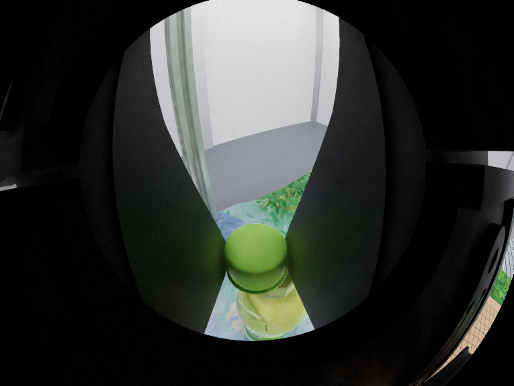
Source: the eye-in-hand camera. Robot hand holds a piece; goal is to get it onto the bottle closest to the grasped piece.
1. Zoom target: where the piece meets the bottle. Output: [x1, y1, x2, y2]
[170, 200, 320, 350]
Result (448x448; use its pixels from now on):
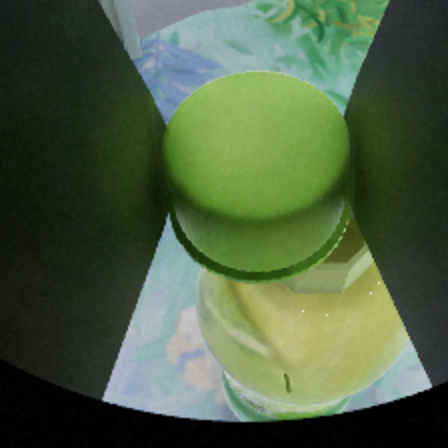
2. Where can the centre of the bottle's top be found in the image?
[322, 215]
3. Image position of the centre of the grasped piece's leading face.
[259, 200]
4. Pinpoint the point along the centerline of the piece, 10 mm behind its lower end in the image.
[258, 171]
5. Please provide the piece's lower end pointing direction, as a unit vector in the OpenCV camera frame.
[0.03, 0.79, 0.61]
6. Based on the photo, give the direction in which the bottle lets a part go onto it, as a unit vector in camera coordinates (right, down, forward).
[0.01, 0.78, 0.63]
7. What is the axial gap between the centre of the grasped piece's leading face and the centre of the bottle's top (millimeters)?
16.3
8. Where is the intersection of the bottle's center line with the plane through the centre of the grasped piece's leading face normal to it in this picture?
[329, 176]
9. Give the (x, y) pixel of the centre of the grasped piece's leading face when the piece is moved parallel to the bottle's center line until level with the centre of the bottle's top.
[260, 237]
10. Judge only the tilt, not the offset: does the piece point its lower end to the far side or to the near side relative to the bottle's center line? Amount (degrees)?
1° to the near side
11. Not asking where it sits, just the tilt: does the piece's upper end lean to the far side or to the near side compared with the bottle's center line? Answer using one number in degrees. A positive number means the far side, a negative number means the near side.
1
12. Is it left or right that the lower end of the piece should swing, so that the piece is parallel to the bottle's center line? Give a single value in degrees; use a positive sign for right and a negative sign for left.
-1
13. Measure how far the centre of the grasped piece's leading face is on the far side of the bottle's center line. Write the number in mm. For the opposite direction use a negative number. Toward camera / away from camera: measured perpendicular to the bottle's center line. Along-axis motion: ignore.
-6.3
